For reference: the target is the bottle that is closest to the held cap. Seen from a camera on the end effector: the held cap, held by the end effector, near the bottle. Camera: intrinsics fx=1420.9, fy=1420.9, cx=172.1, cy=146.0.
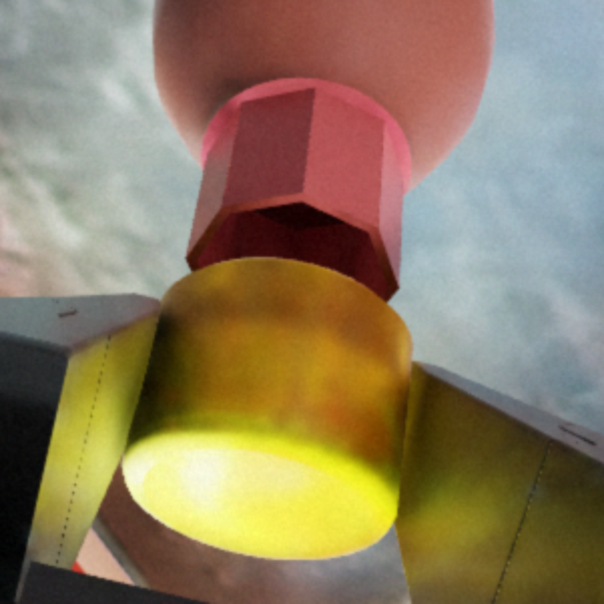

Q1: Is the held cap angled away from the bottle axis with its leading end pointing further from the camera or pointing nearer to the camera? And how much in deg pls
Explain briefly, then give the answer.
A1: Leading end at [285, 323]
20 mm back along its center line: [263, 458]
If it were straight, that would be at [271, 440]
The difference has a component of 22.2 px further from the camera
At about 5.26 px/mm, that's 22.2 / 5.26 = 4.2 mm
Its tail end leans asin(4.2 / 20) = 12° that way, so its leading end points nearer to the camera
=> 12° nearer

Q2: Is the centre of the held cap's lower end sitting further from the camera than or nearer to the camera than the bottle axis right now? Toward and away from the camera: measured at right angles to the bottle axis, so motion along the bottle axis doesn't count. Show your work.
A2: Leading end at [285, 323], bottle at [291, 273]
Gap along the axis ≈ 5.3 mm
Pushed straight on, it lands at [289, 296]
Its miss has a component of 22.5 px further from the camera
Scale that way ≈ 5.34 px/mm
Offset = 22.5 / 5.34 = 4.2 mm
=> further

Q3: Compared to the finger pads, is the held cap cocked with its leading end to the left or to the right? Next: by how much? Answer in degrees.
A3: 0°
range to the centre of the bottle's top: 19.2 cm
